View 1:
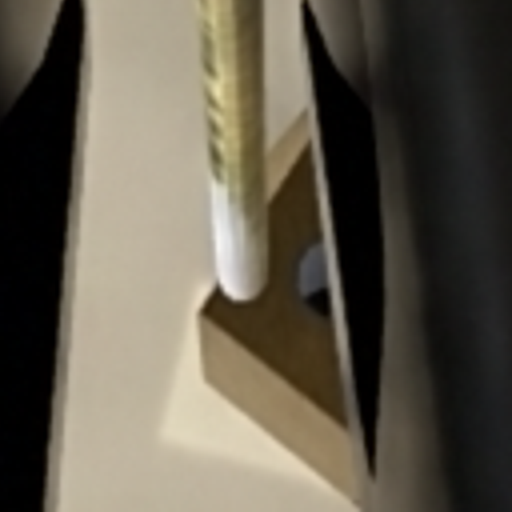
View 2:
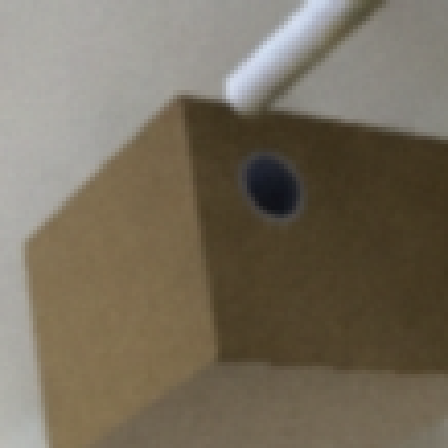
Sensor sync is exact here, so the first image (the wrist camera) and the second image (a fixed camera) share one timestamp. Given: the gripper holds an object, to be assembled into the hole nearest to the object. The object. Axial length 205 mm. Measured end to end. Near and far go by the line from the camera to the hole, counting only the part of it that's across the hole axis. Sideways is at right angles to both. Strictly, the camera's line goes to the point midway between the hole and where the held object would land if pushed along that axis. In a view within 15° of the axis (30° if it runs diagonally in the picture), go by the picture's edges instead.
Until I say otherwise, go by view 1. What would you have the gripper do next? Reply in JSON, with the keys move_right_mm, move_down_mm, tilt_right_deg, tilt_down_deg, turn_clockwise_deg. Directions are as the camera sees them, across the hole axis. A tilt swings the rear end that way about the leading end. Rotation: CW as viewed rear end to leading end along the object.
{"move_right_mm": 8.1, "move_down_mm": -0.5, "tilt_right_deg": 1, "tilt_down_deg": 5, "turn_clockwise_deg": 0}
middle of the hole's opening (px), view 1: (333, 278)
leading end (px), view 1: (243, 273)
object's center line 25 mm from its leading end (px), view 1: (239, 180)
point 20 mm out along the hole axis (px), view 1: (339, 231)
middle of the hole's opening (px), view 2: (272, 186)
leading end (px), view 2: (244, 96)
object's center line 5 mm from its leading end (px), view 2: (273, 69)
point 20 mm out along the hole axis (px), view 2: (385, 95)
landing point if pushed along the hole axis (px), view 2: (219, 119)
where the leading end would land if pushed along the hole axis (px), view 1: (243, 283)
